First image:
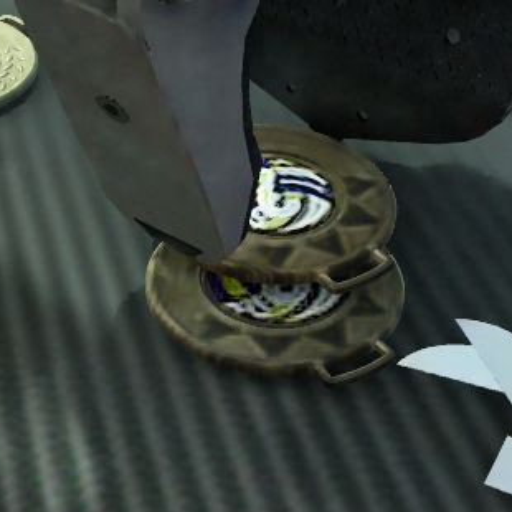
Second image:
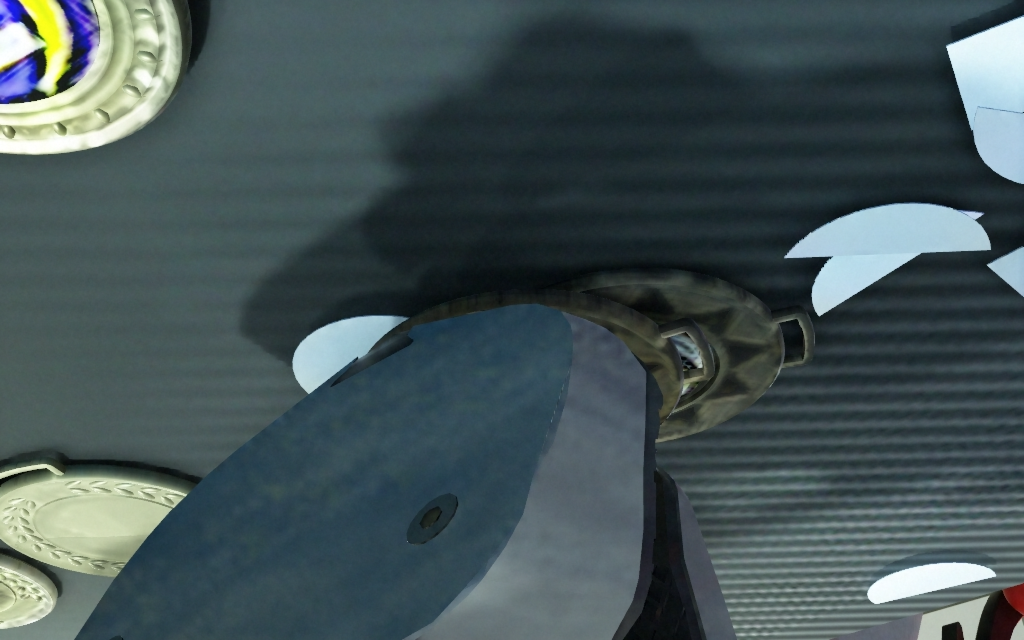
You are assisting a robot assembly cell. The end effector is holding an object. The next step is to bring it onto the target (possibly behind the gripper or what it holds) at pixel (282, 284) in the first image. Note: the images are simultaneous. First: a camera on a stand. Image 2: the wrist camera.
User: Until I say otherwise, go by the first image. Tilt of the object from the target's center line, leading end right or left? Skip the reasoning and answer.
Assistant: left
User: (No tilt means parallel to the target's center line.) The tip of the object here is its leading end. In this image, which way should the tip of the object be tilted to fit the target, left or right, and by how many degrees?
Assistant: Right, 2 degrees
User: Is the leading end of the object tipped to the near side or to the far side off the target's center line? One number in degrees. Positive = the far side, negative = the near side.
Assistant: 1
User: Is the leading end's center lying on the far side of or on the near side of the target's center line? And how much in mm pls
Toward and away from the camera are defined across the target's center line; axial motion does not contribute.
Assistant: 13.5 mm to the far side
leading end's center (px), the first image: (278, 210)
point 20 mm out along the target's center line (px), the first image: (290, 166)
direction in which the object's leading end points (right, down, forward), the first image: [-0.08, 0.69, 0.72]
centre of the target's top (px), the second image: (641, 371)
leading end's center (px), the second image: (533, 382)
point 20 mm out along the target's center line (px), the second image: (658, 526)
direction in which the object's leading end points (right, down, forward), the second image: [-0.06, -0.81, 0.59]
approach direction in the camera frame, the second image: [-0.03, -0.82, 0.57]
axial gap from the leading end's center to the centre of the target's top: 3.2 mm
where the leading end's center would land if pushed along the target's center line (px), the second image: (532, 359)
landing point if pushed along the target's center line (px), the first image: (276, 227)
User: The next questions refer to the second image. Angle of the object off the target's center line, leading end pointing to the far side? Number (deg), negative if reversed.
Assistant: 1
